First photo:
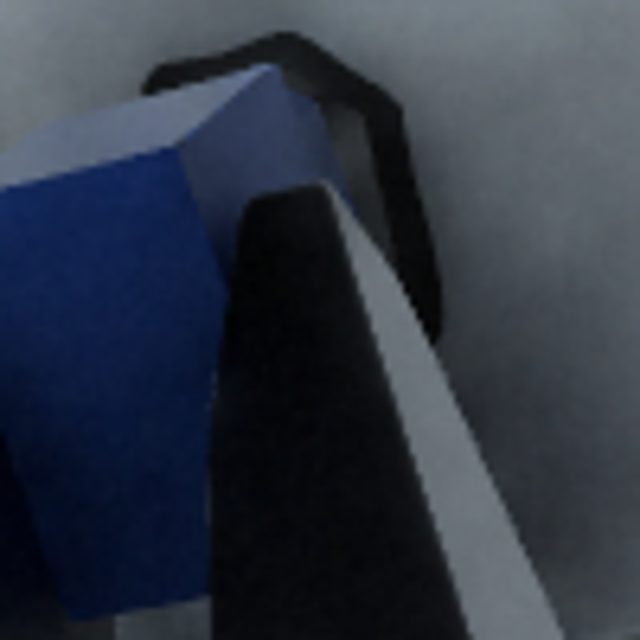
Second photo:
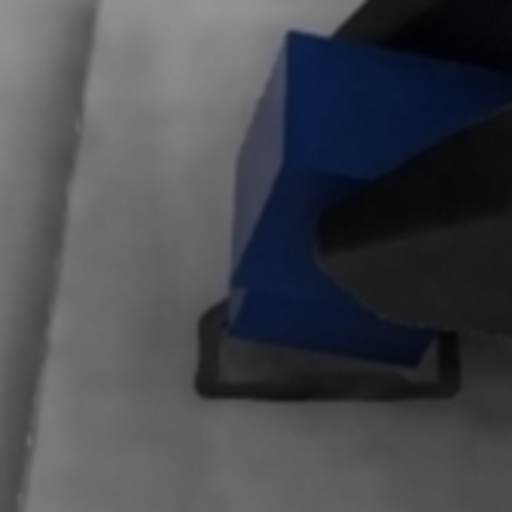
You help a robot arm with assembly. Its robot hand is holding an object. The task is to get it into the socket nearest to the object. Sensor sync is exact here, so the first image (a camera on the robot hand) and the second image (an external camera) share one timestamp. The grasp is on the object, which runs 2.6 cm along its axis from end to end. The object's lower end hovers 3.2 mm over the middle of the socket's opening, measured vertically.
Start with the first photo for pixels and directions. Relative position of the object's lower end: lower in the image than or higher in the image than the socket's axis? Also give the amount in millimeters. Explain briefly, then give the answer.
Leading end at (281, 229), socket at (297, 238)
Gap along the axis ≈ 3.2 mm
Pushed straight in, it lands at (296, 233)
Its miss has a component of 5.0 px up in the image
Scale that way ≈ 18.32 px/mm
Offset = 5.0 / 18.32 = 0.3 mm
=> 0.3 mm higher
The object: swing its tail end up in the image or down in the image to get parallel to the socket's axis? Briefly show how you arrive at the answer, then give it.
Leading end at (281, 229)
20 mm back along its center line: (165, 348)
If it were straight, that would be at (176, 204)
The difference has a component of 142.8 px down in the image
At about 21.34 px/mm, that's 142.8 / 21.34 = 6.7 mm
Its tail end leans asin(6.7 / 20) = 20° that way, so its leading end points up in the image
=> up
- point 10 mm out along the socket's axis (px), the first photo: (249, 227)
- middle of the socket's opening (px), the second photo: (328, 335)
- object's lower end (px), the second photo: (323, 311)
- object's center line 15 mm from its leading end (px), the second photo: (375, 209)
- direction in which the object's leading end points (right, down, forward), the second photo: [-0.18, 0.54, 0.82]
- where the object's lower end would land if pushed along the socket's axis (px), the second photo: (324, 335)
